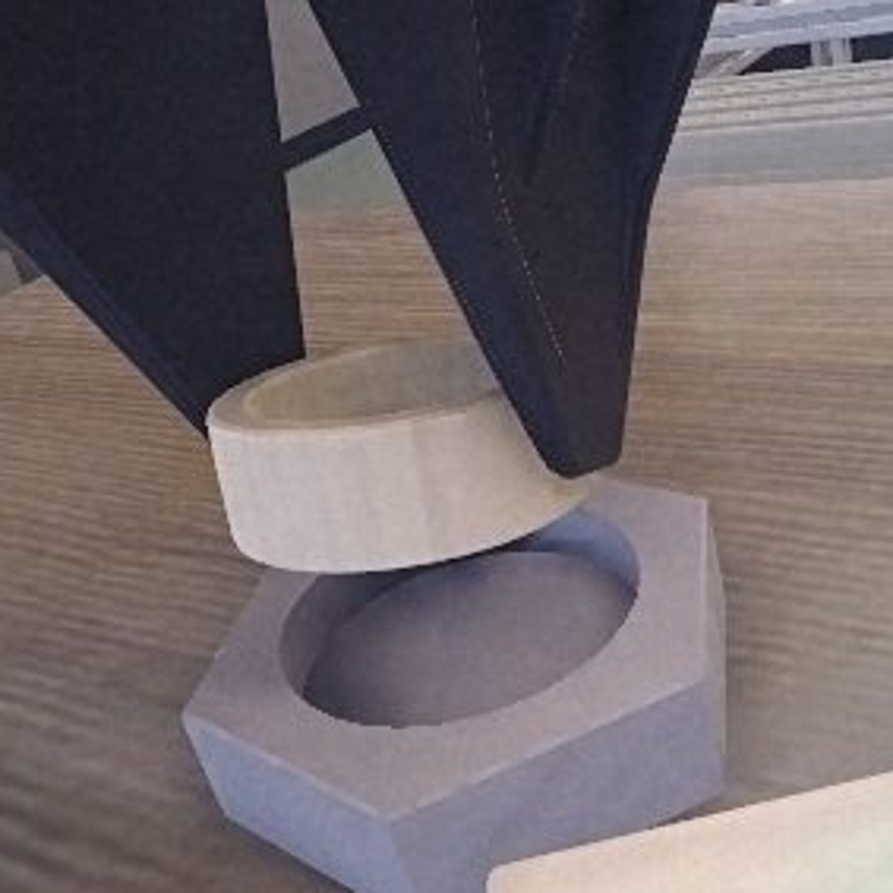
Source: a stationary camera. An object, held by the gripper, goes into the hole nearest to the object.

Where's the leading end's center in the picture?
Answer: (417,496)

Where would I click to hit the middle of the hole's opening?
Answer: (457,597)

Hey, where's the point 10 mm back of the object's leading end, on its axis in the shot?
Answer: (402,413)

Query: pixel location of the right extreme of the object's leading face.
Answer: (593,460)

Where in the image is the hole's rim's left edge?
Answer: (278,655)

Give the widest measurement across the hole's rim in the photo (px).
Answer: 373 px

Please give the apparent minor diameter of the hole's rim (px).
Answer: 207 px

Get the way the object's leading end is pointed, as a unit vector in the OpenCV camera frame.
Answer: [0.15, 0.95, 0.26]

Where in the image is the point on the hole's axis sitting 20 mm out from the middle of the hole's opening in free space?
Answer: (416,458)

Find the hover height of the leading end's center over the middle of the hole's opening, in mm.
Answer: 16.4 mm

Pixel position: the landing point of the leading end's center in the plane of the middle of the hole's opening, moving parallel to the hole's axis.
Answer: (451,609)

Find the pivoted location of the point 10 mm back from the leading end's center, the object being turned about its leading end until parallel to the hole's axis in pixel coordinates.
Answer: (394,420)

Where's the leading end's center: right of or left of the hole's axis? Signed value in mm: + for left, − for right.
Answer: 1.1

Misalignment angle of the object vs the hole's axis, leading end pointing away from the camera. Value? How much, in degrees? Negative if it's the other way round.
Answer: -9

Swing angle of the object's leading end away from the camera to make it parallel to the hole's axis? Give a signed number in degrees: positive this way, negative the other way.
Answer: 9

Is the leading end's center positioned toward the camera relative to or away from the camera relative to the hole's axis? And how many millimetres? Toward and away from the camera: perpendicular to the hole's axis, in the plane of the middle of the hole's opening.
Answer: toward, 2.0 mm

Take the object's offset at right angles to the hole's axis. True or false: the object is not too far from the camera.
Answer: True

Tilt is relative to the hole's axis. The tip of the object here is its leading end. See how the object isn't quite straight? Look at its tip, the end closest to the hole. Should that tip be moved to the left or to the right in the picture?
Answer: Right

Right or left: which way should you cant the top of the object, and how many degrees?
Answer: Left, 6 degrees
